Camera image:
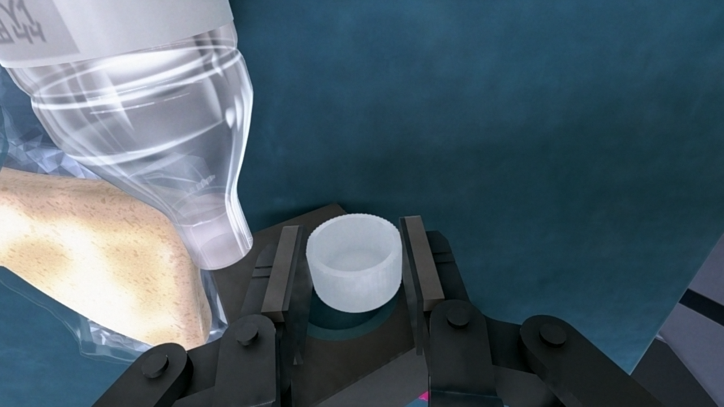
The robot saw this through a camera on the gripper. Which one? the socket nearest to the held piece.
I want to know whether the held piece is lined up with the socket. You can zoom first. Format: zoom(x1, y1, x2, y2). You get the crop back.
zoom(270, 167, 510, 407)
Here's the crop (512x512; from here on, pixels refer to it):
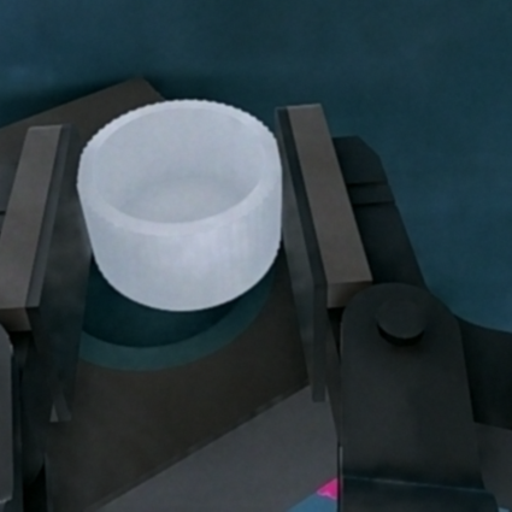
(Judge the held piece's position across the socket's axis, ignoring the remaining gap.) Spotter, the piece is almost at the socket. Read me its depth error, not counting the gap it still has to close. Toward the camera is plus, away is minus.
+3 mm
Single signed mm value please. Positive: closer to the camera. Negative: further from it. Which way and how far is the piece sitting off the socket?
3
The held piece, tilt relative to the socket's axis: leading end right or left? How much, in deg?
0°
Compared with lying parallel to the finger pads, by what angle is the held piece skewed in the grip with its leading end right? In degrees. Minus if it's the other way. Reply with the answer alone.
0
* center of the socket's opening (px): [152, 264]
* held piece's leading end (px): [187, 240]
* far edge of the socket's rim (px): [145, 198]
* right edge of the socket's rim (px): [248, 249]
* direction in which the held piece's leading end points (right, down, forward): [0.07, 0.82, 0.57]
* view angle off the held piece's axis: 44°
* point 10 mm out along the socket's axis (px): [146, 223]
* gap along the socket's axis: 7 mm
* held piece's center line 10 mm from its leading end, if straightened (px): [182, 196]
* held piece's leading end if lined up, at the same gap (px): [148, 235]
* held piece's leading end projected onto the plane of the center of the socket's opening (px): [191, 270]
